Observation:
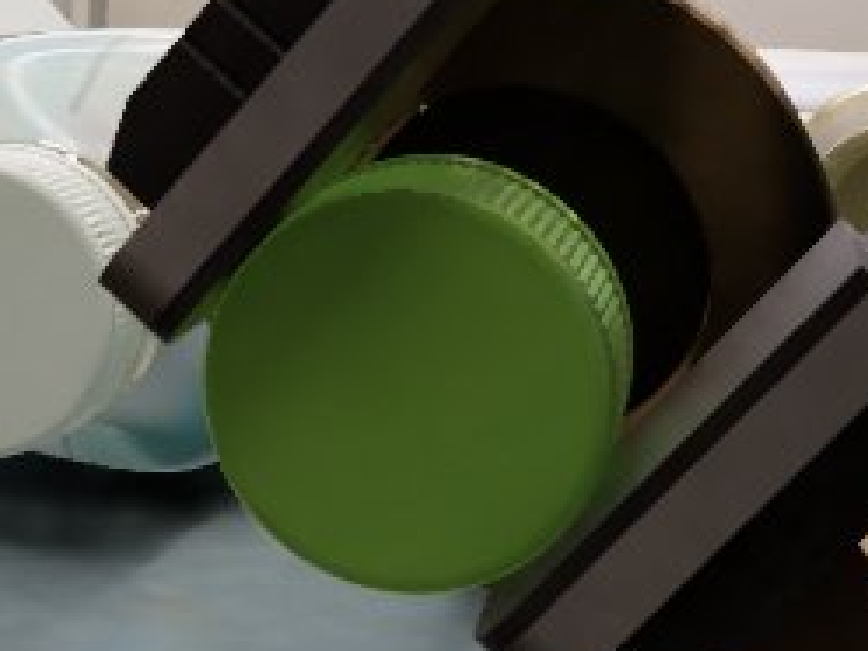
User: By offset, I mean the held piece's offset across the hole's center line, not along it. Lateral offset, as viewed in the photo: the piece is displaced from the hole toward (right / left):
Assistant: Left
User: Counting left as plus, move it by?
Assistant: -5.2 mm
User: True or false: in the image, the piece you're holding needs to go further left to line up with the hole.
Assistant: False
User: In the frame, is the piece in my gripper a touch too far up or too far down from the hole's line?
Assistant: down
